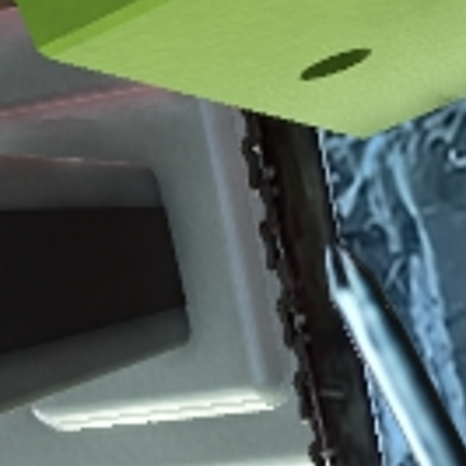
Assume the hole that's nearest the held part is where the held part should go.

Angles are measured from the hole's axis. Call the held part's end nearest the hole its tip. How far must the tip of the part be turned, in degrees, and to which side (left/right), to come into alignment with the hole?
7.4 degrees, right
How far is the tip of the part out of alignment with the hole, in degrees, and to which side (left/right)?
7.4 degrees, left
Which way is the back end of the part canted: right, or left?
It's canted right.
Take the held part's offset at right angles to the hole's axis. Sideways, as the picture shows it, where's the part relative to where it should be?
Too far left
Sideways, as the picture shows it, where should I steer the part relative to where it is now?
Further right
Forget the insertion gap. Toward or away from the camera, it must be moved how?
Away from the camera
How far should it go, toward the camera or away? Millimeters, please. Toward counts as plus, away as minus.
-2.6 mm
